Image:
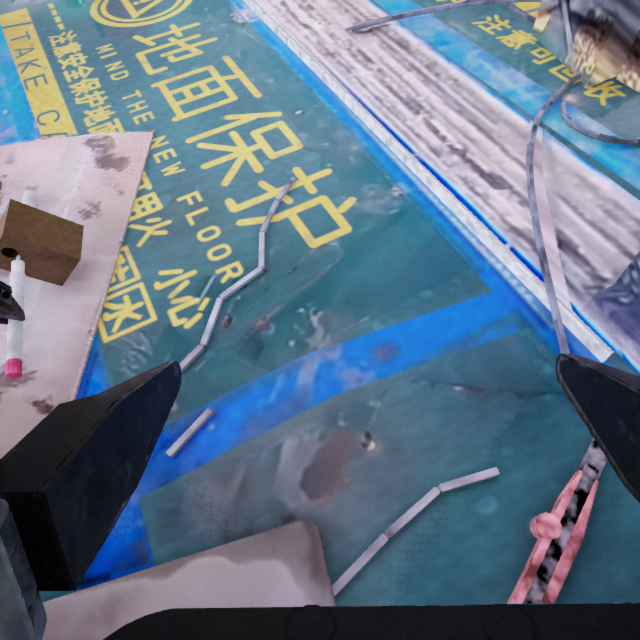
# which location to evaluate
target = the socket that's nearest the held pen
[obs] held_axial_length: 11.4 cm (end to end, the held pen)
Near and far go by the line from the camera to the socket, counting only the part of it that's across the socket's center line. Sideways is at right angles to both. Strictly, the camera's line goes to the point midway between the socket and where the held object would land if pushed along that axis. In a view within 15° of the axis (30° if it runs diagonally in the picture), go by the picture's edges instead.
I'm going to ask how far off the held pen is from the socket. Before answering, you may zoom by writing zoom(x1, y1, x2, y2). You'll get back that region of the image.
zoom(0, 210, 100, 310)
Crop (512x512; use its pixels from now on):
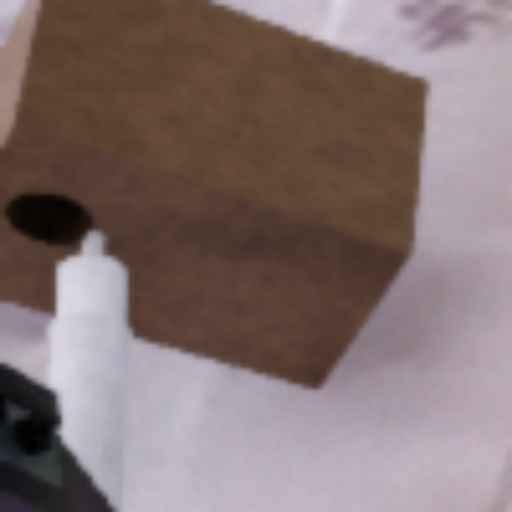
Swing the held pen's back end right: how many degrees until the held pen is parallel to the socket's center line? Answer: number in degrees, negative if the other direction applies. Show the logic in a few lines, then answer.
Leading end at [94, 233]
30 mm back along its center line: [88, 378]
If it were straight, that would be at [68, 372]
The difference has a component of 21.5 px right
At about 7.48 px/mm, that's 21.5 / 7.48 = 2.9 mm
Its back end leans asin(2.9 / 30) = 6° that way, so its leading end points left
Answer: -6
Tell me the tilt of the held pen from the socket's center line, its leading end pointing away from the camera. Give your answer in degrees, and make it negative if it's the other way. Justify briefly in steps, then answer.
Leading end at [94, 233]
30 mm back along its center line: [88, 378]
If it were straight, that would be at [68, 372]
The difference has a component of 3.0 px farther from the camera
At about 3.93 px/mm, that's 3.0 / 3.93 = 0.8 mm
Its back end leans asin(0.8 / 30) = 2° that way, so its leading end points closer to the camera
Answer: -2
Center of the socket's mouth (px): [50, 218]
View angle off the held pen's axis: 50 degrees
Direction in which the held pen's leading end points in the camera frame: [-0.27, -0.84, 0.48]
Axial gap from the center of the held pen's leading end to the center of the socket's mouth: 3.7 mm
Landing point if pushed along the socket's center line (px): [97, 216]
